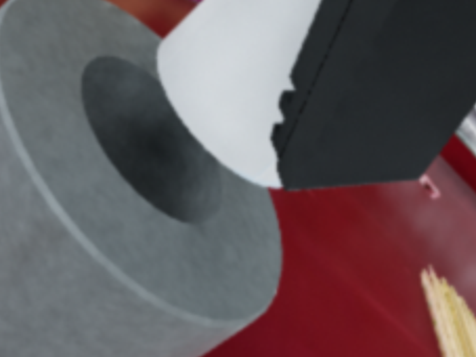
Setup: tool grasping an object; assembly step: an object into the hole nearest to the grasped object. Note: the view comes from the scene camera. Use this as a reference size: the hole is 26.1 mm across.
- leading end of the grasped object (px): [230, 106]
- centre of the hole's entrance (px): [155, 135]
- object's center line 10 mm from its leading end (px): [287, 53]
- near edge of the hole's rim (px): [112, 167]
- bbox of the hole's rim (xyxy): [81, 55, 222, 224]
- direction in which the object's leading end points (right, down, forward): [-0.66, 0.66, 0.34]
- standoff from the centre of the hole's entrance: 12.9 mm
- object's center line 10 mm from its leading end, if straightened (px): [293, 57]

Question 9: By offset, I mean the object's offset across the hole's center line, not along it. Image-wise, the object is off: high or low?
Low

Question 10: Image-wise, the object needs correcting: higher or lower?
Higher

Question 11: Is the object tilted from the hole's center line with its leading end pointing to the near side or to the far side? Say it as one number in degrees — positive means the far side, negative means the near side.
5

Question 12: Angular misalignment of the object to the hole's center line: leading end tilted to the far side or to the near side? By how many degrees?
far side, 5°

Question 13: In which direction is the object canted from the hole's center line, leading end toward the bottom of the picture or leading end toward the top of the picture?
down

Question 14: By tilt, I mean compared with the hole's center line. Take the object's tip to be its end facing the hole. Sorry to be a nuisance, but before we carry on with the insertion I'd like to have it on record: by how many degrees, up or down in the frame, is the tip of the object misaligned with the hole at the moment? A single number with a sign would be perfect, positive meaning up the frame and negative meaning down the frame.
-4°

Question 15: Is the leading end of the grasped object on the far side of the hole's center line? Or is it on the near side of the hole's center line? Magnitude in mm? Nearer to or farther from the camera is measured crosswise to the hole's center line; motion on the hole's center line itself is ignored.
near side, 5.3 mm

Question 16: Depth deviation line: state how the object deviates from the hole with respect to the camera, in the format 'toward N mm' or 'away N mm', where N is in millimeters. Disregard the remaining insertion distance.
toward 5.3 mm
